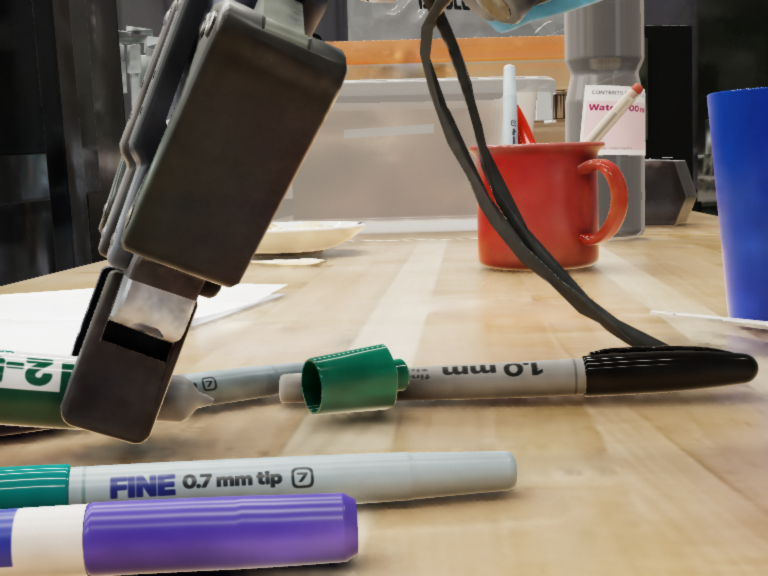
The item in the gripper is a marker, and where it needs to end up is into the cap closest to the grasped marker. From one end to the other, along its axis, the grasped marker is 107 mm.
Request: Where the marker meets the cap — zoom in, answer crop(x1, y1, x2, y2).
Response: crop(110, 240, 390, 520)
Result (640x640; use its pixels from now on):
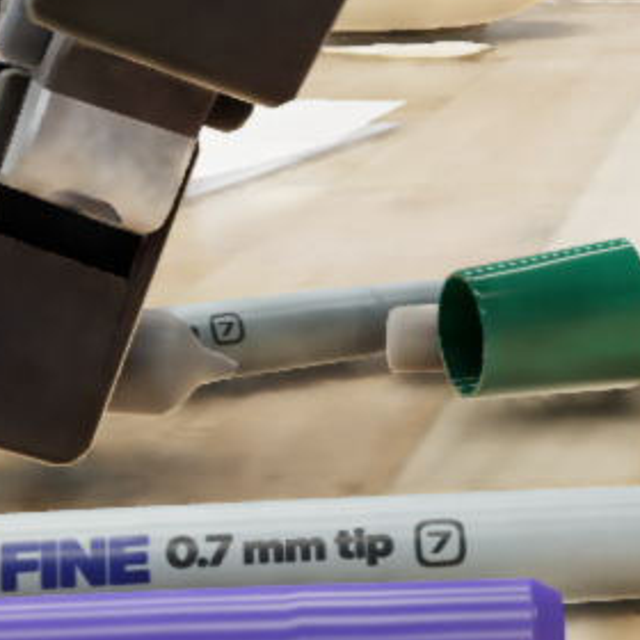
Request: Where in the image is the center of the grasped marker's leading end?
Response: (236, 368)
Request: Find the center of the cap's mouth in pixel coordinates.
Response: (461, 335)
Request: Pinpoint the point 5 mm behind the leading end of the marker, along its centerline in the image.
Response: (192, 364)
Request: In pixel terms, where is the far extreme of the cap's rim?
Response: (440, 337)
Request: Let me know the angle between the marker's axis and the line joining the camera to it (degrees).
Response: 80
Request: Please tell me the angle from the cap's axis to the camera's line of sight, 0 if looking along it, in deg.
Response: 69
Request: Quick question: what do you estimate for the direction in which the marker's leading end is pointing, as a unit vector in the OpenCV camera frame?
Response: [0.94, 0.12, 0.31]
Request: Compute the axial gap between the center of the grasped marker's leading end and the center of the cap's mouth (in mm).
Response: 29.1
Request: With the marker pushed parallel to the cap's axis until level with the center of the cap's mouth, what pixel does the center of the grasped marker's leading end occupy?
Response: (476, 341)
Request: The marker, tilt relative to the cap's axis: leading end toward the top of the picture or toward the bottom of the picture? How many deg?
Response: 11° down
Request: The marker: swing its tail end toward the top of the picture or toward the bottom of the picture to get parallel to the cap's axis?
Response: down
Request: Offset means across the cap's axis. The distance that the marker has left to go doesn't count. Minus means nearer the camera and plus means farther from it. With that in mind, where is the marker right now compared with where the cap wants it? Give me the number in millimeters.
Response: -4.7 mm
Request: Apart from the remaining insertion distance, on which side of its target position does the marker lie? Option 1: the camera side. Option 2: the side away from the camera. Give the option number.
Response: 1
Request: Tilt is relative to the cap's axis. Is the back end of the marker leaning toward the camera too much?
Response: No
